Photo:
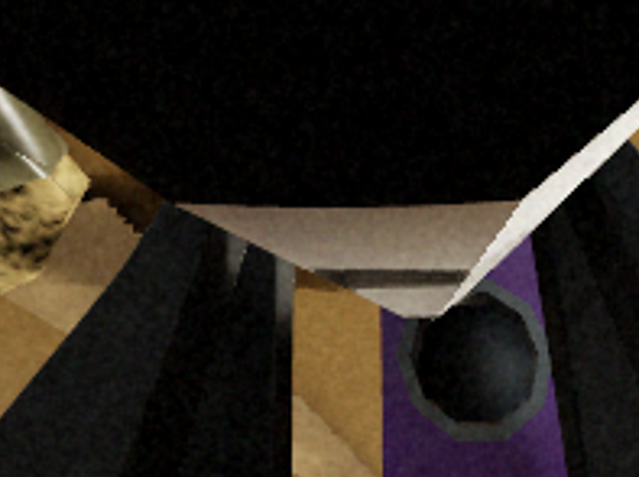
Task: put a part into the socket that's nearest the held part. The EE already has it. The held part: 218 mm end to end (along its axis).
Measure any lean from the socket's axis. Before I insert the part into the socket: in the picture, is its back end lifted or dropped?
Dropped
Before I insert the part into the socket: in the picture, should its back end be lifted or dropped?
Lifted
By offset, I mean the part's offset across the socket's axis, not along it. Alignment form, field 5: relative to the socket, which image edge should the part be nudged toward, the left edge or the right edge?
Right edge
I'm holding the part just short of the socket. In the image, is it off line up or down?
up
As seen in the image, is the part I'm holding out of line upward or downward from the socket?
upward
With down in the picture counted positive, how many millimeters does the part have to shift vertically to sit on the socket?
28 mm
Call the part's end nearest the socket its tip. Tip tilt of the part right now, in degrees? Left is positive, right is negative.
+4°
